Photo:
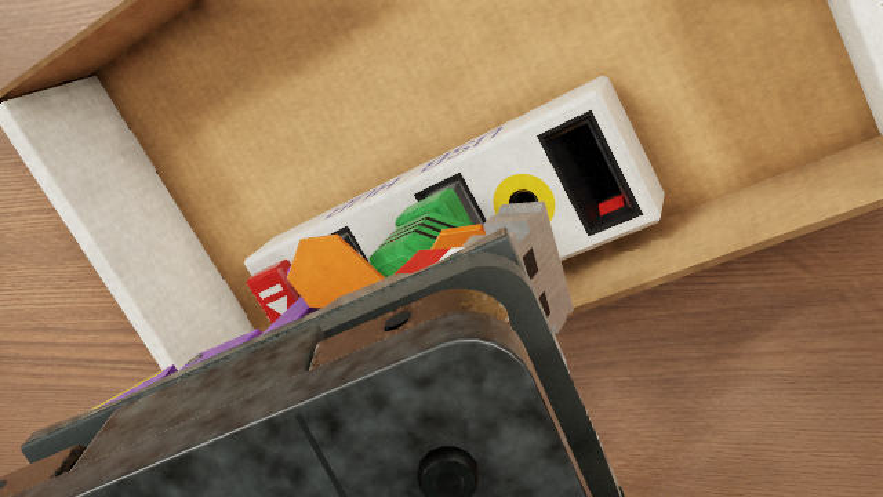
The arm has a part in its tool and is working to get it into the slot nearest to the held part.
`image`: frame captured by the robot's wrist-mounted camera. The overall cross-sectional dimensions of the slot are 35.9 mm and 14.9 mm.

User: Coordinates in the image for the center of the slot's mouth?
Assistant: (589,175)
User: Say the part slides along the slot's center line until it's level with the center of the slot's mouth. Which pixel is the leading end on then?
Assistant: (580,170)
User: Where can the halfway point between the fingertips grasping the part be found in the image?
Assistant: (416,392)
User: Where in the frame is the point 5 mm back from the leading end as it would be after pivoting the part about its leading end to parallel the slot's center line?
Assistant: (537,261)
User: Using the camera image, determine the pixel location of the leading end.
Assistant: (541,254)
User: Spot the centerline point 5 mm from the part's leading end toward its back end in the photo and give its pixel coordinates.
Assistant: (534,263)
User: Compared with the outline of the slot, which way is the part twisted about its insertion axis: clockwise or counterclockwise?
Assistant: It's twisted clockwise.
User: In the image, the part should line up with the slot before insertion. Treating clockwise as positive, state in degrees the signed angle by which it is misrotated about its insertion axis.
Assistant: +14°
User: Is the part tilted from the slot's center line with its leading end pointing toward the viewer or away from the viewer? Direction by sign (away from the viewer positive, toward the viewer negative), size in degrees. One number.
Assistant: -11
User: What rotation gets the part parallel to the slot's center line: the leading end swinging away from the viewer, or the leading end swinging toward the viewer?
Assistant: away
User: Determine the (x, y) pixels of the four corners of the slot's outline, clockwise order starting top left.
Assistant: (543,138), (588,116), (636,212), (590,230)
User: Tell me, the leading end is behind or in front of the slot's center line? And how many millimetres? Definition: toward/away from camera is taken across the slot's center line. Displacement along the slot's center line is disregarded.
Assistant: 0 mm
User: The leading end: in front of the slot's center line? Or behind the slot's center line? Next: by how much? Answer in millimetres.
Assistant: 0 mm
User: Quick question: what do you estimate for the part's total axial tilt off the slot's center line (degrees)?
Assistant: 14°
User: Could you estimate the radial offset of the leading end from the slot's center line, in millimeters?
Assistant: 4 mm
